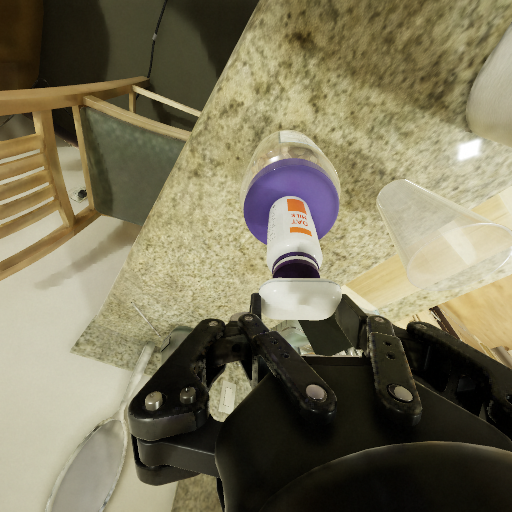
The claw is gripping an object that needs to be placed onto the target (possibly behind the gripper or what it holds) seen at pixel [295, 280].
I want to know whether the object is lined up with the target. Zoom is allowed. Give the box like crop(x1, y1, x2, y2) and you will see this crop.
crop(260, 230, 380, 350)
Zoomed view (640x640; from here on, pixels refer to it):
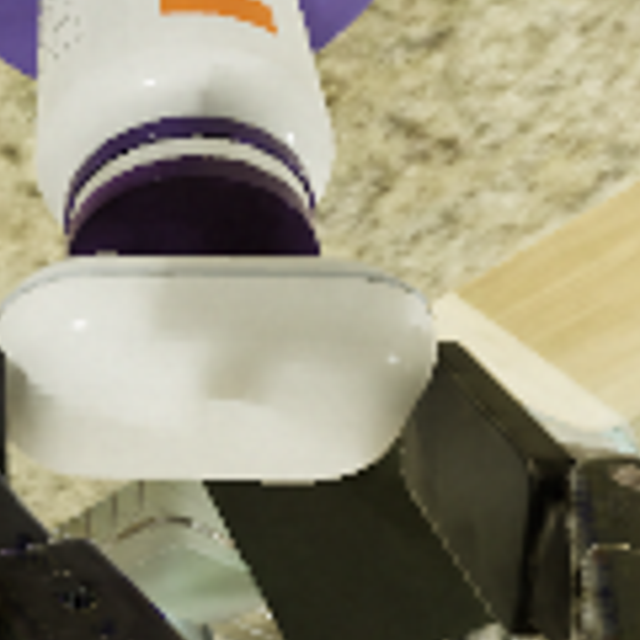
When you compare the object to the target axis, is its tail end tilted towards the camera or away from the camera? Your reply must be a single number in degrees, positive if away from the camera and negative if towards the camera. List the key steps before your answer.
If it were straight, the object would be seen about 50° from end-on
It's seen about 58° from end-on
Its tail end leans 58 - 50 = 8° away from the camera, so its leading end points towards the camera
=> 8
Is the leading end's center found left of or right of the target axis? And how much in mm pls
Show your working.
Leading end at (197, 317), target at (191, 269)
Gap along the axis ≈ 9.6 mm
Pushed straight on, it lands at (192, 269)
Its miss has a component of 1.3 px right
Scale that way ≈ 6.64 px/mm
Offset = 1.3 / 6.64 = 0.2 mm
=> right, 0.2 mm
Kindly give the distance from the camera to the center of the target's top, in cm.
18.1 cm
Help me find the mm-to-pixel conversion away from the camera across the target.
4.5
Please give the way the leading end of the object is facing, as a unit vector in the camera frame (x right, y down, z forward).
[0.03, -0.76, 0.65]
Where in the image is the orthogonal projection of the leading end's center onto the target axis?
(196, 318)
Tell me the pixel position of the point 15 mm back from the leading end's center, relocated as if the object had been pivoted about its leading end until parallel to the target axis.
(207, 402)
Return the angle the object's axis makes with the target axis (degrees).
9 degrees
